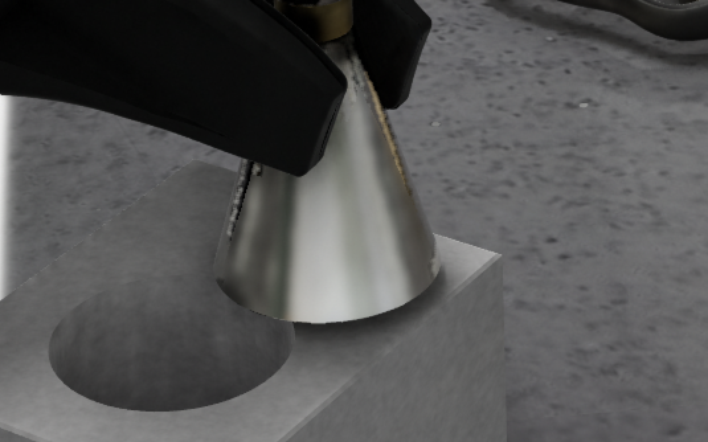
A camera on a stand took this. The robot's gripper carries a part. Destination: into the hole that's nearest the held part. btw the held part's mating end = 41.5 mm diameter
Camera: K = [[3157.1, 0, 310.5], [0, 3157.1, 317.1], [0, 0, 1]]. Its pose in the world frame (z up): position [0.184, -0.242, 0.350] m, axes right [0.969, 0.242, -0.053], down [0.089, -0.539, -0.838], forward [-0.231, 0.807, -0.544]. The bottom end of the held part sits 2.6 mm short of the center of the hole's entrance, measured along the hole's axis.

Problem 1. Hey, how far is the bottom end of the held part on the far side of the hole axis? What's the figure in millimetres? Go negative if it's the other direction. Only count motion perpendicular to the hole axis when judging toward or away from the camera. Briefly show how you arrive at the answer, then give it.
Lower end at (327, 263), hole at (171, 341)
Gap along the axis ≈ 2.6 mm
Pushed straight in, it lands at (327, 275)
Its miss has a component of 53.9 px further from the camera
Scale that way ≈ 3.0 px/mm
Offset = 53.9 / 3.0 = 18.0 mm
So: +18.0
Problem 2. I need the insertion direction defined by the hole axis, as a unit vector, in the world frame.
[0.00, 0.00, -1.00]
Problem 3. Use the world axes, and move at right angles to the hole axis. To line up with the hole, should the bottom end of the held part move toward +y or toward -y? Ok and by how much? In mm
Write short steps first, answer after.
Move to the right ≈ -29.0 mm, along [0.96, 0.30, 0.00]
Move further from the camera ≈ -18.0 mm, along [-0.30, 0.96, 0.00]
y: -29.0 × 0.3 + -18.0 × 0.96 = -26.0 mm
So: 26.0 mm -y
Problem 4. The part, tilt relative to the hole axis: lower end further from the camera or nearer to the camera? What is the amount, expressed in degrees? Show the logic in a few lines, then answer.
If it were straight, the part would be seen about 58° from end-on
It's seen about 59° from end-on
Its tail end leans 59 - 58 = 1° further from the camera, so its lower end points nearer to the camera
So: 1° nearer
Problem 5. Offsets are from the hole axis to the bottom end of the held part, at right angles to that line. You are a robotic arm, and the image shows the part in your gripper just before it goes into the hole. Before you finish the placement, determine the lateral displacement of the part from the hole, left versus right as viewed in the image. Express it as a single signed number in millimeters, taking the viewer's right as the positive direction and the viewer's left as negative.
+29.0 mm
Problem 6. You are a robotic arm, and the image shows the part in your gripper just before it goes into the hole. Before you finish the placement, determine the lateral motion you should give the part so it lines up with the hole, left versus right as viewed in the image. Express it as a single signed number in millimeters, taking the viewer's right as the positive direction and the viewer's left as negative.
-29.0 mm
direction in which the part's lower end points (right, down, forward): [0.05, 0.85, 0.53]
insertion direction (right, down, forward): [0.05, 0.84, 0.54]
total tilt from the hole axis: 1°
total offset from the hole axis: 34.1 mm
